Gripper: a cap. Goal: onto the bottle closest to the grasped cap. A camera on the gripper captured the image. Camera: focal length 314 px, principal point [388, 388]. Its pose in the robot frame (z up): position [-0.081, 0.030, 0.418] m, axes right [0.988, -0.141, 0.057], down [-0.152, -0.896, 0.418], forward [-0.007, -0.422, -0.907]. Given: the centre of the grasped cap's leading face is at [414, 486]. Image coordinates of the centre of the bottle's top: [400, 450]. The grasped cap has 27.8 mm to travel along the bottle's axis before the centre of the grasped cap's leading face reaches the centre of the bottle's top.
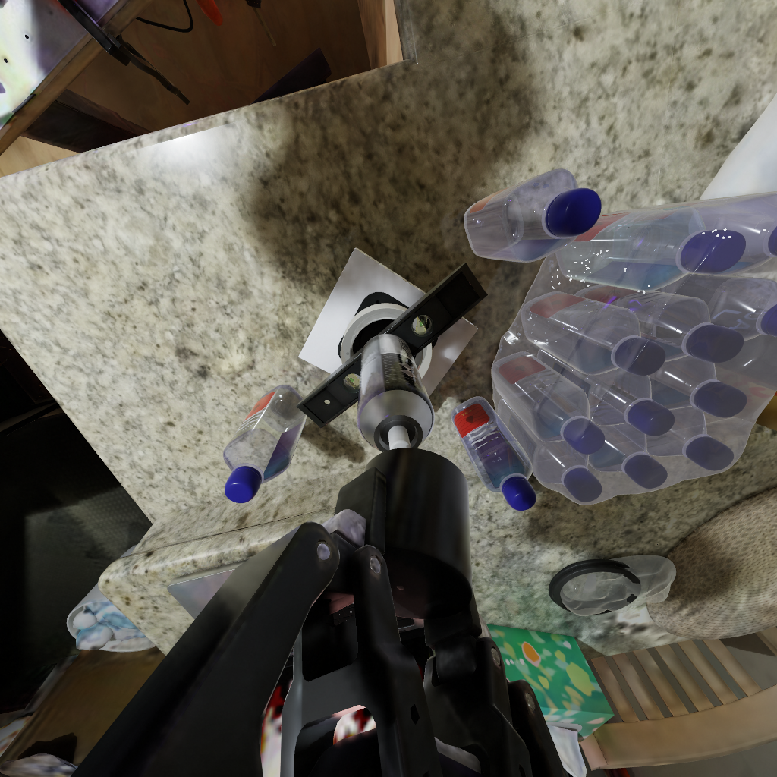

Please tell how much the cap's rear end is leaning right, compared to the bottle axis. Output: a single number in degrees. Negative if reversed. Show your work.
Leading end at [414, 486]
30 mm back along its center line: [406, 544]
If it were straight, that would be at [423, 538]
The difference has a component of 18.5 px left
At about 2.46 px/mm, that's 18.5 / 2.46 = 7.5 mm
Its rear end leans asin(7.5 / 30) = 14° that way, so its leading end points right
Answer: -14
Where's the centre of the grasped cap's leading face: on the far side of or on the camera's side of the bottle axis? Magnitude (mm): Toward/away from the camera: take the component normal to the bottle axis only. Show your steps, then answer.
Leading end at [414, 486], bottle at [400, 450]
Gap along the axis ≈ 27.8 mm
Pushed straight on, it lands at [407, 452]
Its miss has a component of 3.3 px away from the camera
Scale that way ≈ 1.44 px/mm
Offset = 3.3 / 1.44 = 2.3 mm
Answer: far side, 2.3 mm
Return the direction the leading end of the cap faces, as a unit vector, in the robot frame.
[0.25, 0.11, -0.96]
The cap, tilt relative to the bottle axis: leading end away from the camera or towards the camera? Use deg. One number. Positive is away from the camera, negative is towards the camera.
-7
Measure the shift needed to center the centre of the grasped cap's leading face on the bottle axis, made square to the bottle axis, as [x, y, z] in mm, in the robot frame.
[-3.8, 2.2, 0.0]
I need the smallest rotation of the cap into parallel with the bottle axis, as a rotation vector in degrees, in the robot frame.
[-7, 14, 0]
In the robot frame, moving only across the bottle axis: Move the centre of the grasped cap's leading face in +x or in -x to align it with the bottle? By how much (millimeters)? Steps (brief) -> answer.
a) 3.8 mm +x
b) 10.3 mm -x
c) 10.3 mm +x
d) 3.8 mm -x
Move right ≈ -3.8 mm, along [1.00, 0.02, 0.00]
Move away from the camera ≈ -2.3 mm, along [0.02, -1.00, 0.00]
x: -3.8 × 1.0 + -2.3 × 0.02 = -3.8 mm
Answer: d
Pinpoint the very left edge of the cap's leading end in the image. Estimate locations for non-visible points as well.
[363, 484]
